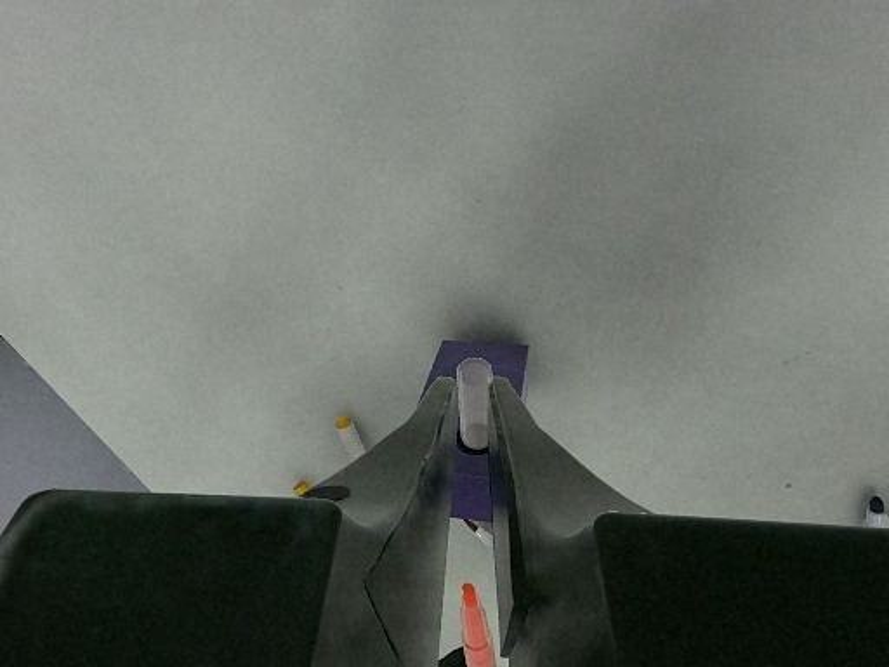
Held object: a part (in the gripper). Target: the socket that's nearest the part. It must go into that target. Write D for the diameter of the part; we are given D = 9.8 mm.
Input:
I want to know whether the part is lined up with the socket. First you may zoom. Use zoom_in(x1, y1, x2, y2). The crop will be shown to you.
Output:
zoom_in(390, 300, 570, 480)
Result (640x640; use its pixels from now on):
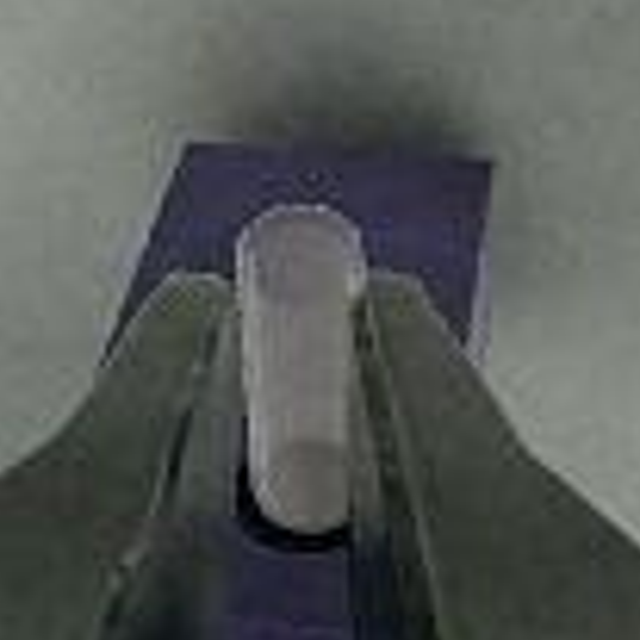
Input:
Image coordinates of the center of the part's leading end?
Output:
(309, 480)
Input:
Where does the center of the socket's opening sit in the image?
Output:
(310, 494)
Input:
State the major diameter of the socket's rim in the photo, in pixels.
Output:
165 px
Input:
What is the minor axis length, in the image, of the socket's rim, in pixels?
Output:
115 px
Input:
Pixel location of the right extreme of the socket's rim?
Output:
(392, 490)
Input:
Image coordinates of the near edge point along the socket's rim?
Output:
(313, 553)
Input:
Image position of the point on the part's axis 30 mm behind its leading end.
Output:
(300, 290)
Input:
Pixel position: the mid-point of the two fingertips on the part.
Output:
(299, 255)
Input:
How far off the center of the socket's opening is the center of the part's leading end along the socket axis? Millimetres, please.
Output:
1.7 mm
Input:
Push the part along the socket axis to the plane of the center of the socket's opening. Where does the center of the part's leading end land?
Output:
(310, 494)
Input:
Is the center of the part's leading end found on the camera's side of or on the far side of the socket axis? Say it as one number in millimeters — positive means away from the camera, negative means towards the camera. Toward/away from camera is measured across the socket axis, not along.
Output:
0.0
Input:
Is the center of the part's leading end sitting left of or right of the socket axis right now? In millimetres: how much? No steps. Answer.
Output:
0.0 mm
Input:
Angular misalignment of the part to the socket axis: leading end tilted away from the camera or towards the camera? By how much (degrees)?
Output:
away, 19 degrees
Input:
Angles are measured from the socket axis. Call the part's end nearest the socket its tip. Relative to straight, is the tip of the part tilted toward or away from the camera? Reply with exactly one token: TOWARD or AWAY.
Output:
AWAY
